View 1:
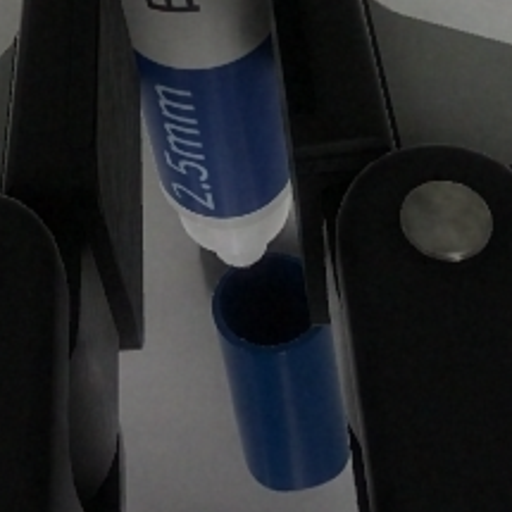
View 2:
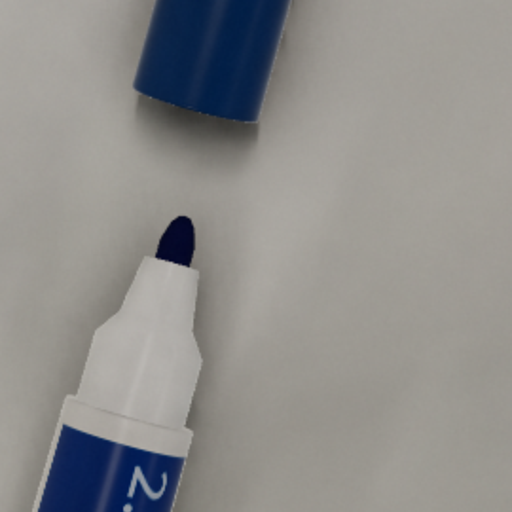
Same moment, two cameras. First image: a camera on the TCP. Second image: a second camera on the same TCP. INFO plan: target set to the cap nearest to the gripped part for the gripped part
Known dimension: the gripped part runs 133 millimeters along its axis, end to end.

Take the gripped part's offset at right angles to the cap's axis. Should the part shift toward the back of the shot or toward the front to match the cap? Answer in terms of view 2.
Toward the back
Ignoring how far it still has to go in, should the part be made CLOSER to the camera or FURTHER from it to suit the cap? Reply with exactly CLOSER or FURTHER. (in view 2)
FURTHER
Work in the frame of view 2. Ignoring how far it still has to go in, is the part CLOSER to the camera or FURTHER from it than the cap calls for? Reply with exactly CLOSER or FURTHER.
CLOSER
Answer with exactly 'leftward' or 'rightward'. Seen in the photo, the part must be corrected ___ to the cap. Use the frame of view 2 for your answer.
leftward
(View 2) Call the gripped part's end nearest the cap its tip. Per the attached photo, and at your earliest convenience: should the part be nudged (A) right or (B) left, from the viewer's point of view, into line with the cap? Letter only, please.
B
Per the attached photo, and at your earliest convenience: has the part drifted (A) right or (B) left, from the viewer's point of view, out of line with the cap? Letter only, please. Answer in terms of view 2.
A
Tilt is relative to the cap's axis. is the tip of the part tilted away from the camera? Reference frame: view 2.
yes
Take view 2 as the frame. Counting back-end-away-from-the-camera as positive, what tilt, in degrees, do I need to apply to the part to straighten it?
14 degrees
